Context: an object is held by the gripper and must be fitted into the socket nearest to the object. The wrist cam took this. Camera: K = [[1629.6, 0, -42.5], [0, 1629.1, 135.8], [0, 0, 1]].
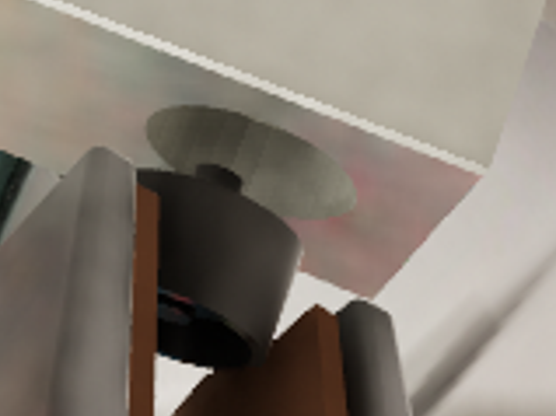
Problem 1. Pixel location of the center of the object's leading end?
(219, 176)
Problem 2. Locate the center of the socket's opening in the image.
(248, 164)
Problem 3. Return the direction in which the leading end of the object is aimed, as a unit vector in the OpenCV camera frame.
[0.38, -0.85, 0.35]
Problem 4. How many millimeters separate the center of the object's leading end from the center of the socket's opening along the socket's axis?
3 mm
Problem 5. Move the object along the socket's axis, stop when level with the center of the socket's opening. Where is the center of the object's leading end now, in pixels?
(230, 147)
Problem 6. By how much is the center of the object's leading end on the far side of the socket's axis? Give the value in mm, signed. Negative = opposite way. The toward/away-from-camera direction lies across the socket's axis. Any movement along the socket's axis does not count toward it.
-2
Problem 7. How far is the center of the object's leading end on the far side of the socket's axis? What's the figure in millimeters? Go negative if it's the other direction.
-2
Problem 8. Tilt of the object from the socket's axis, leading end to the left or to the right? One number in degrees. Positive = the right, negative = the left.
-1
